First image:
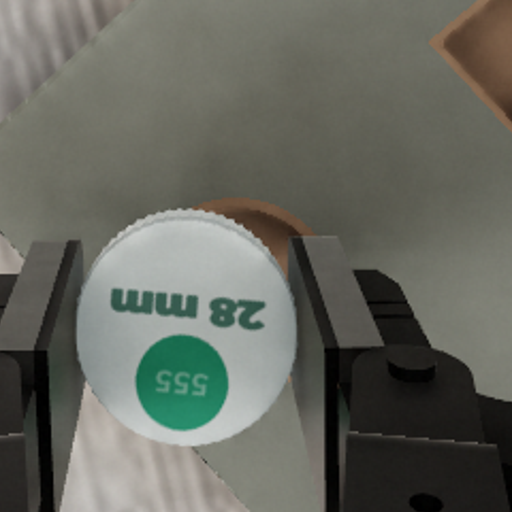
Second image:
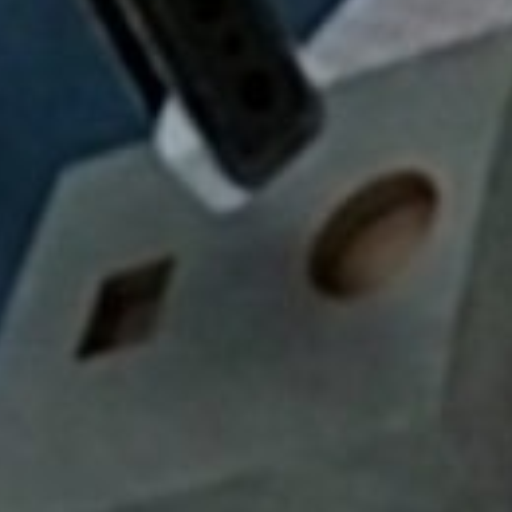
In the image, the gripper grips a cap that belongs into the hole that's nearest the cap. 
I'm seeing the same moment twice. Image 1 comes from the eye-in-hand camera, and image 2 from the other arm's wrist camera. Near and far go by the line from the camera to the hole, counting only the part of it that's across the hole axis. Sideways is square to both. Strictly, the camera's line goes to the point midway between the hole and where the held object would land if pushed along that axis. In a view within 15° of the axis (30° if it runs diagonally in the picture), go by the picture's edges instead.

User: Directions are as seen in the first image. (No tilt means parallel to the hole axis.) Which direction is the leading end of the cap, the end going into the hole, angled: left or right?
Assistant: left

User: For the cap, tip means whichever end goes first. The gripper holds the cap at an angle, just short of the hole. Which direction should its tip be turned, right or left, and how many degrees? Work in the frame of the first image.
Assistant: Right, 3 degrees

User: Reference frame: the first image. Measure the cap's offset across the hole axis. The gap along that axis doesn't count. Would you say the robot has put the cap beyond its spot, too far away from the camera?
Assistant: No

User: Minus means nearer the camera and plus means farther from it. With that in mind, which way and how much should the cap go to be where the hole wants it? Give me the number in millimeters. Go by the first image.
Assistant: +7.4 mm

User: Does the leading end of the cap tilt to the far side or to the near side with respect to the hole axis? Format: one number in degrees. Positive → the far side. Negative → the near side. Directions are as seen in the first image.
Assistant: 15

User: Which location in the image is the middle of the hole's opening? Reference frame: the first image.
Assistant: (238, 295)

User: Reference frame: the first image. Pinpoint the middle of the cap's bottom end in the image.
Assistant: (186, 314)

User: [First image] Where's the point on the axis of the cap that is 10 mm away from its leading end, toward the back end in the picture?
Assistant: (186, 324)

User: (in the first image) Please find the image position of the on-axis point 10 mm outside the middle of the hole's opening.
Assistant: (235, 317)

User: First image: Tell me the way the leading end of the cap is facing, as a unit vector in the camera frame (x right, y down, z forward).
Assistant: [0.04, 0.16, 0.99]

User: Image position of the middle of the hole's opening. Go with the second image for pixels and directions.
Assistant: (372, 232)

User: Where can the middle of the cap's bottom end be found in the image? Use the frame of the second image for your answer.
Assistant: (259, 132)

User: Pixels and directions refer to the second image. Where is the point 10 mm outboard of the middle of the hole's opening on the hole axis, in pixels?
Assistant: (343, 189)

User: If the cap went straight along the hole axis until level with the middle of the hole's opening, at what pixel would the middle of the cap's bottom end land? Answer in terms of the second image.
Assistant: (354, 275)

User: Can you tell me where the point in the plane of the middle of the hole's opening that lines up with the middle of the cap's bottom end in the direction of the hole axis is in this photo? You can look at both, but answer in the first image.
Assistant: (205, 246)
